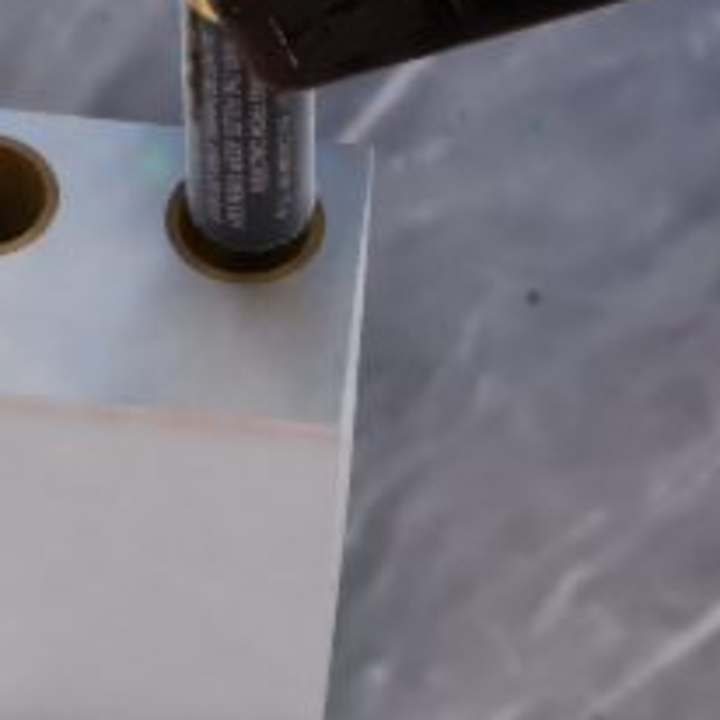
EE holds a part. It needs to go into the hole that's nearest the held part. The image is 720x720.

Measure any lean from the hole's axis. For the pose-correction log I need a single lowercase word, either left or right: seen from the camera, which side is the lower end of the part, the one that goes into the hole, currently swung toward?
right

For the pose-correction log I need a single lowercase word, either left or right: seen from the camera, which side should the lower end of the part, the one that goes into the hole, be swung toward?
left

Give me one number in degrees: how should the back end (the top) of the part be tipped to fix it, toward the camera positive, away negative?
-3°

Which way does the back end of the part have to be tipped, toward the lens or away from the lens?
Away from the lens

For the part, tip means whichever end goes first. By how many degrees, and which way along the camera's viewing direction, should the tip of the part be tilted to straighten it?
3° toward the camera
